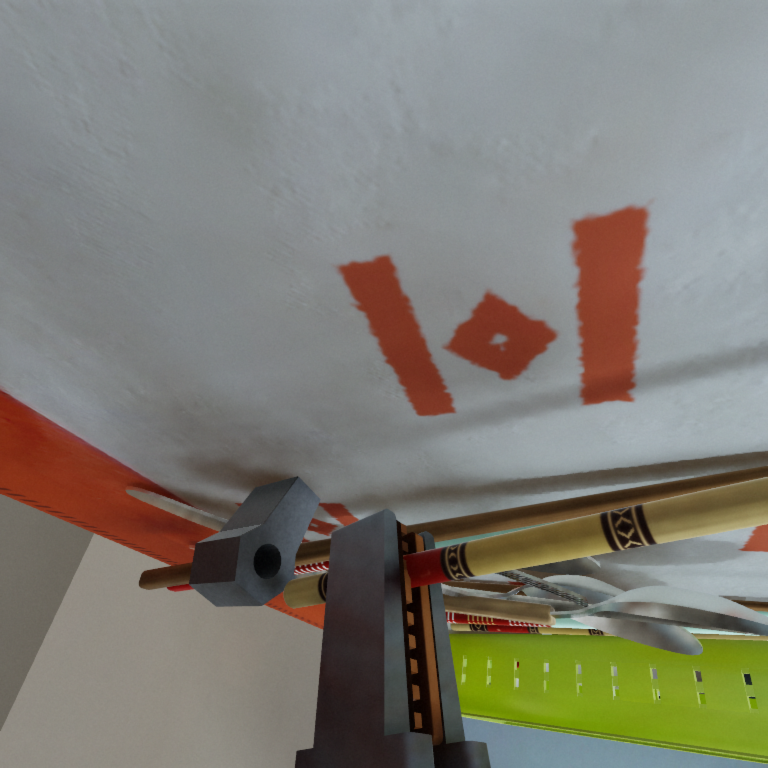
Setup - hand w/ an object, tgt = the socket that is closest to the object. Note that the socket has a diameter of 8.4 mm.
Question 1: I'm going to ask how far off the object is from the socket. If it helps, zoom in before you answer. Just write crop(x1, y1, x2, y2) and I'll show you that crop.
crop(220, 490, 380, 650)
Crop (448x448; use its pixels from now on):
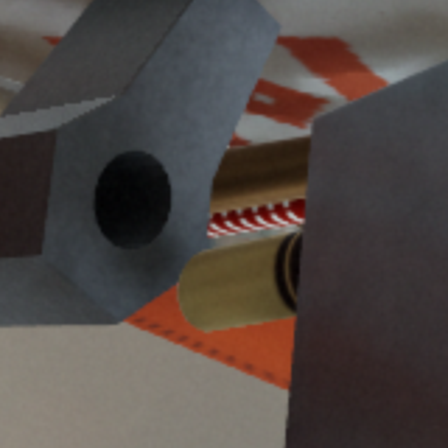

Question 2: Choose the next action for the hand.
Tilt the object's back end 6° toward the bottom of the picture and 3° to the near side, pivoting on its leading end. Move the object 8.1 mm toward the top of the picture and 4.1 mm to the near side. Then push it straight in.

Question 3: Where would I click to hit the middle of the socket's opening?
(133, 199)

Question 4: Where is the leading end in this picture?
(201, 292)

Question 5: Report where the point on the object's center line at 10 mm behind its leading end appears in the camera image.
(281, 276)

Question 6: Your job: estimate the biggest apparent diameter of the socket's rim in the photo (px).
99 px

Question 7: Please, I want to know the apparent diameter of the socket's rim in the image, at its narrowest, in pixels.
77 px

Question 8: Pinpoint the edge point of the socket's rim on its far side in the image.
(171, 197)

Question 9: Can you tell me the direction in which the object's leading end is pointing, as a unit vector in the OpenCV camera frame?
[-0.78, 0.36, 0.52]

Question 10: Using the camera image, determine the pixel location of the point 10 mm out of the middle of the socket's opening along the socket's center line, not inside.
(204, 191)

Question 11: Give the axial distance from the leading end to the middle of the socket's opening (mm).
4.5 mm

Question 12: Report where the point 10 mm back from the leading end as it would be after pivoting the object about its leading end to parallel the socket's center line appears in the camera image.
(276, 289)

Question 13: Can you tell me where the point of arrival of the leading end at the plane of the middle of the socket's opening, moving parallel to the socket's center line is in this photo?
(169, 293)
